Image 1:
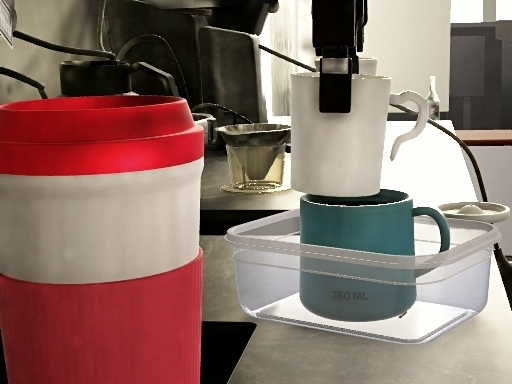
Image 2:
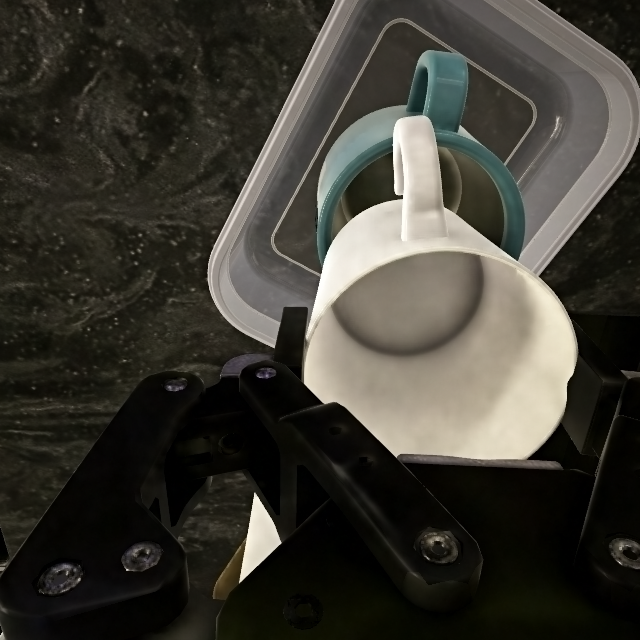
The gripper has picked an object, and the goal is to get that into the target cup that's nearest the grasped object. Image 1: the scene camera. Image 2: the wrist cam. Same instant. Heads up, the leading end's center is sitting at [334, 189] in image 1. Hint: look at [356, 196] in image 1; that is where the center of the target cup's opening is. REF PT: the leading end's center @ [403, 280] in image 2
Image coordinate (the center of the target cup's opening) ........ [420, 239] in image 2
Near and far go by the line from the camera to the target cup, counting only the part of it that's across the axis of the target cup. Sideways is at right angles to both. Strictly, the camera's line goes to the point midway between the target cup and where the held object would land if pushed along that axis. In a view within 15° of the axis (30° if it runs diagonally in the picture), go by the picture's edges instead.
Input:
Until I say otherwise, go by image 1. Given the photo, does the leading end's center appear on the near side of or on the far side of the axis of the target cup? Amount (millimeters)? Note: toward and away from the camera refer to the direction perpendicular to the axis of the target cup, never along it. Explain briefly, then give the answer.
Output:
Image 1: leading end at [334, 189], target cup at [356, 196]
Image 2: leading end at [403, 280], target cup at [420, 239]
Let g be the gap along the axis, d the offset away from image 1's camera, and s the offset to the right in image 1
s ≈ -15.4 mm
In image 1 it looks 5.4 mm out along the axis: 0.99 g + 0.17 d = 5.4
In image 2 it looks -12.4 mm across the axis (right is positive): -0.92 d + 0.4 s = -12.4
Solving: g = 4.3 mm, d = 6.8 mm
Final answer: far side, 6.8 mm
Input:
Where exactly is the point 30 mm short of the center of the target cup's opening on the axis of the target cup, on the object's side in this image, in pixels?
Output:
[355, 155]
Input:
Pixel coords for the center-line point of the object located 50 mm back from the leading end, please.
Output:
[338, 121]
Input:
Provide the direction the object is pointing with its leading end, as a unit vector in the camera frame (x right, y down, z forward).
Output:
[-0.04, 0.98, 0.17]
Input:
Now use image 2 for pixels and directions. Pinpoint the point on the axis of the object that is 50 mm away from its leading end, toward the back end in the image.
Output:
[420, 330]
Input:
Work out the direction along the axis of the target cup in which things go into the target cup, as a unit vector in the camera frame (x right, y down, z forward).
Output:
[0.03, -0.45, 0.89]
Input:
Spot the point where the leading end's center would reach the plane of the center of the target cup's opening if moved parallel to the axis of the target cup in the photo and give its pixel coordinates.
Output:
[402, 276]
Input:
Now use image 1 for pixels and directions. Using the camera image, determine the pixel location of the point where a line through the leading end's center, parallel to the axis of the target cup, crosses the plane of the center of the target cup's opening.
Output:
[334, 195]
